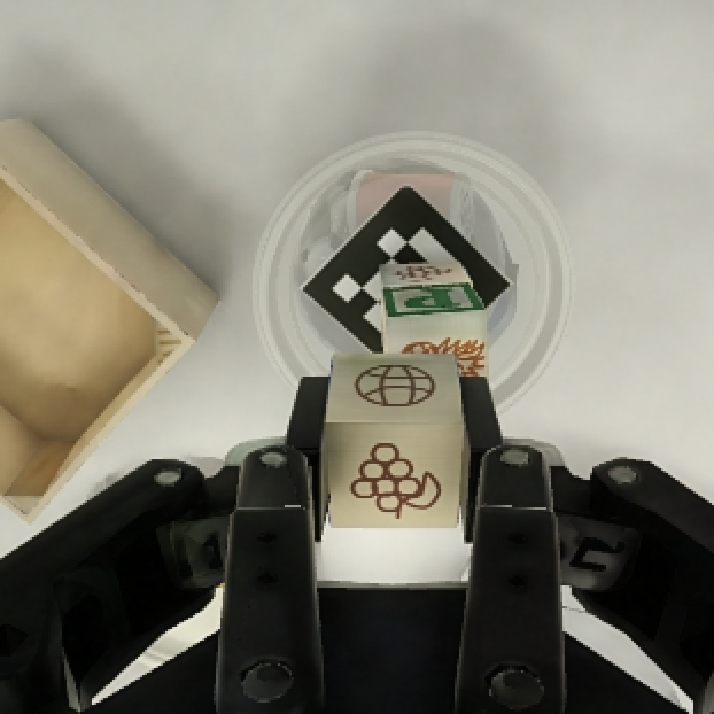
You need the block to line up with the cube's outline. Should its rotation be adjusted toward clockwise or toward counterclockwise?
It should be adjusted toward counterclockwise.
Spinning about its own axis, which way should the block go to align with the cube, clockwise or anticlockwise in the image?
It should go anticlockwise.
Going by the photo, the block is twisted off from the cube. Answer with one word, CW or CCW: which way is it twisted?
CW
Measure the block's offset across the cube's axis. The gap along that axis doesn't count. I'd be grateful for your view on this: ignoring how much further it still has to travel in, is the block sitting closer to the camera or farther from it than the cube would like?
closer
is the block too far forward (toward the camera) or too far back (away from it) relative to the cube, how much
too far forward, 5.3 mm
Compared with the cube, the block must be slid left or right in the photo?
Right
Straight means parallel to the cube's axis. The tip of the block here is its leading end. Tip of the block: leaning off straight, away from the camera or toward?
Toward
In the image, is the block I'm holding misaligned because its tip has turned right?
Yes
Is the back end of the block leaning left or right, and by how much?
Left, 5°
